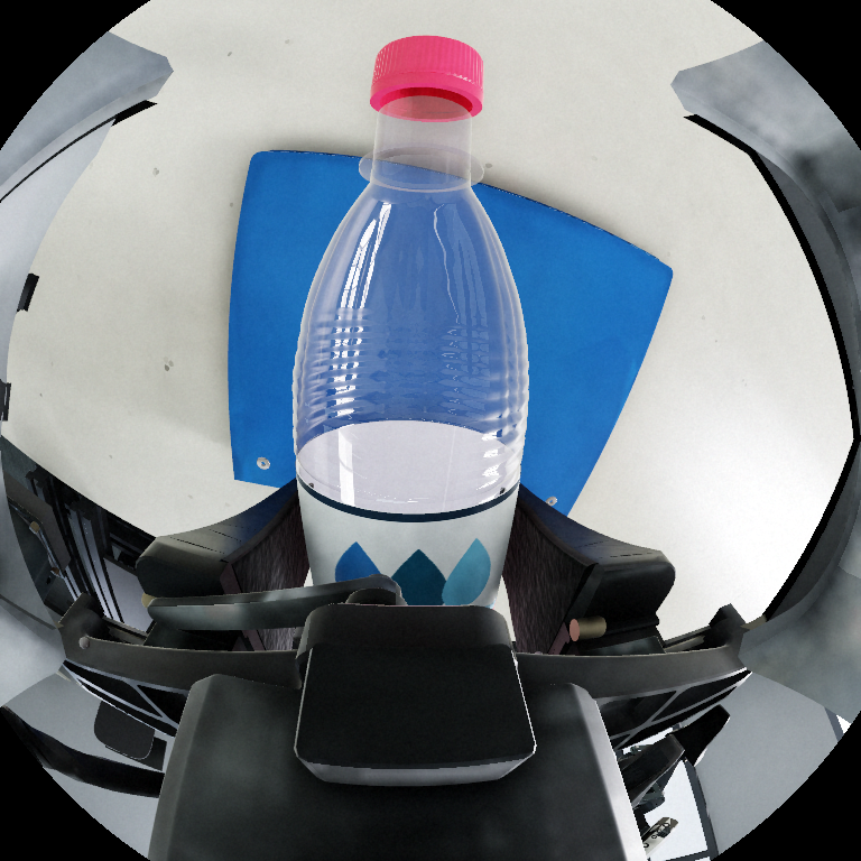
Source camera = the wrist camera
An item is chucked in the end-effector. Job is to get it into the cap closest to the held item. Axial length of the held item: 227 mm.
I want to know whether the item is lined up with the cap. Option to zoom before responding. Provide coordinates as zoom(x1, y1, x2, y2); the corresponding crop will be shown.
zoom(210, 20, 700, 510)
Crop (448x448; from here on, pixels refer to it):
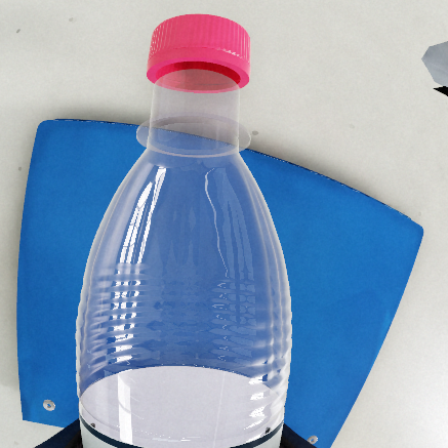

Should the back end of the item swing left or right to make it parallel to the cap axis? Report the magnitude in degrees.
0 degrees

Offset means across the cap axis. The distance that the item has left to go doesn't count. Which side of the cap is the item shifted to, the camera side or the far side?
The camera side, 4.8 mm.

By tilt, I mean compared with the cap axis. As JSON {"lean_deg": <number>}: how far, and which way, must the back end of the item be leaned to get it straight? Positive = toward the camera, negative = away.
{"lean_deg": -11}
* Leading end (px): [196, 91]
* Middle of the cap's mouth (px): [197, 77]
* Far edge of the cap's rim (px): [196, 90]
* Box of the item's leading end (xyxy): [153, 69, 239, 109]
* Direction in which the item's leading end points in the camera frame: [0.05, -0.95, -0.32]
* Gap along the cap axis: 7.0 mm
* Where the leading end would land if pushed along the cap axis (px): [198, 71]
